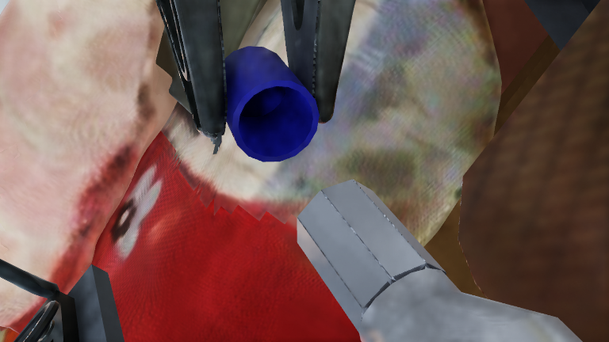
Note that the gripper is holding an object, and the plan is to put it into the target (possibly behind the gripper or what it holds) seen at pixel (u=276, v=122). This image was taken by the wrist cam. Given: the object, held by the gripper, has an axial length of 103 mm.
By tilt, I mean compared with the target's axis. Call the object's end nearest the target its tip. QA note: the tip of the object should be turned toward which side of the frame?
Right
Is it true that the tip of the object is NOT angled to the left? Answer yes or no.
no
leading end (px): [335, 216]
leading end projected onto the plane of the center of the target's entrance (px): [276, 123]
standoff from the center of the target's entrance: 34.2 mm
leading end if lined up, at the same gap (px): [334, 215]
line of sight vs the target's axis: 29 deg
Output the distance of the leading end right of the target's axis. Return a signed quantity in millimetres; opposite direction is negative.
+0.1
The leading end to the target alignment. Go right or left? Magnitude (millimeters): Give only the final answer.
left, 0.1 mm
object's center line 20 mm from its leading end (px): [411, 312]
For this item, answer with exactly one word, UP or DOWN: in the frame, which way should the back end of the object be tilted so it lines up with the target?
UP
